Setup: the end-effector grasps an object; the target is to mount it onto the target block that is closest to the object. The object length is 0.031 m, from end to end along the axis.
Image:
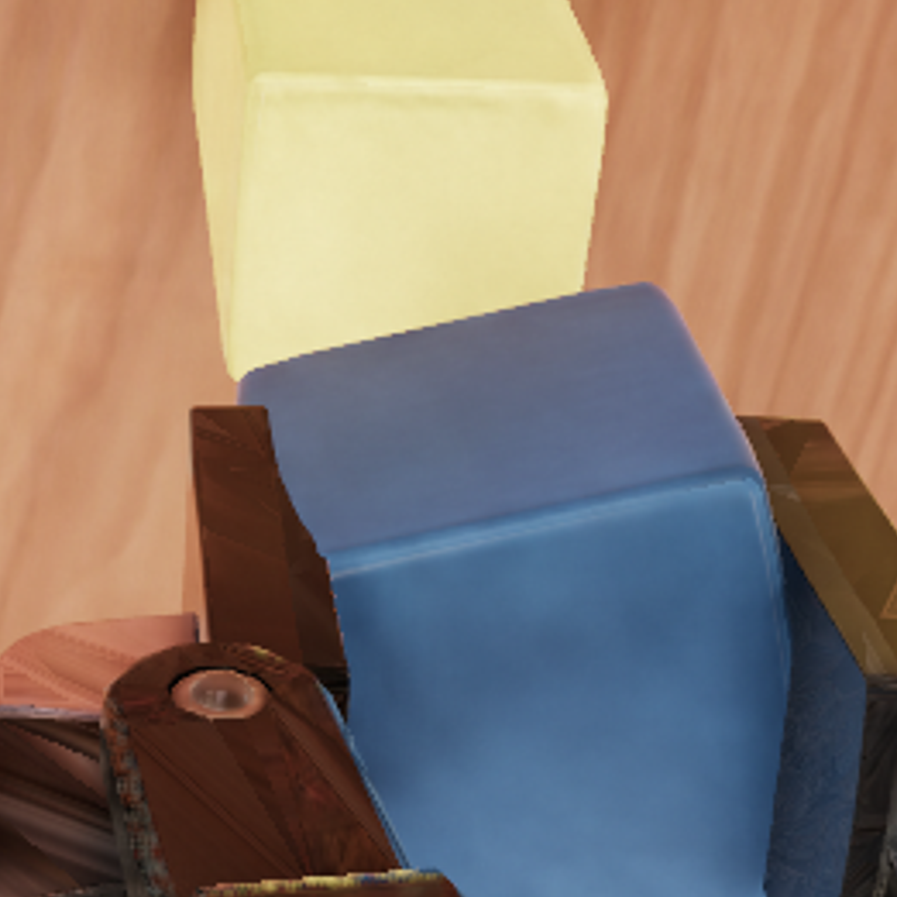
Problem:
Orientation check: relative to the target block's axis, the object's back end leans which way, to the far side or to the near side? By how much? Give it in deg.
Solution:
near side, 8°

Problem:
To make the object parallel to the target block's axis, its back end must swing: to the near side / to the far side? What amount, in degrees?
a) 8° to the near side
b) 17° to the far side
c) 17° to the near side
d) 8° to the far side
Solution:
d

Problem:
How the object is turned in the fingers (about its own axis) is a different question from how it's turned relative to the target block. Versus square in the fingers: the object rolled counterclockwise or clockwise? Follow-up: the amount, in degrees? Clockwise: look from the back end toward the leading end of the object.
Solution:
counterclockwise, 15°

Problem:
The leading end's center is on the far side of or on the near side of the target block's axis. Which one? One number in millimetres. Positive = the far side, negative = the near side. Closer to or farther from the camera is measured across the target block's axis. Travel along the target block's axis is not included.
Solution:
2

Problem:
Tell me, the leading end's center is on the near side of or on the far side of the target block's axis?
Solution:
far side

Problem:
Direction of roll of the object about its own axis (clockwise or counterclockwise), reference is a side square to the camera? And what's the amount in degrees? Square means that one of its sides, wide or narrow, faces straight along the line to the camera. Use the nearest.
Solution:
clockwise, 4°

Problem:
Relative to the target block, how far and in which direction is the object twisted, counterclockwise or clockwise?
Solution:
It's twisted 16° counterclockwise.

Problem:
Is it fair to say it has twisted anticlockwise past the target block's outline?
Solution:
Yes
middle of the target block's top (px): (413, 246)
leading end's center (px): (481, 509)
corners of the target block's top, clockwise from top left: (246, 77), (617, 87), (568, 403), (223, 395)
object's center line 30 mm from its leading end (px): (546, 742)
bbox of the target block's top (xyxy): [223, 77, 617, 403]
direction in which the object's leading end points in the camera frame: [0.01, -0.38, 0.93]
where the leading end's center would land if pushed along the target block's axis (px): (418, 271)
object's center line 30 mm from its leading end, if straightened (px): (556, 796)
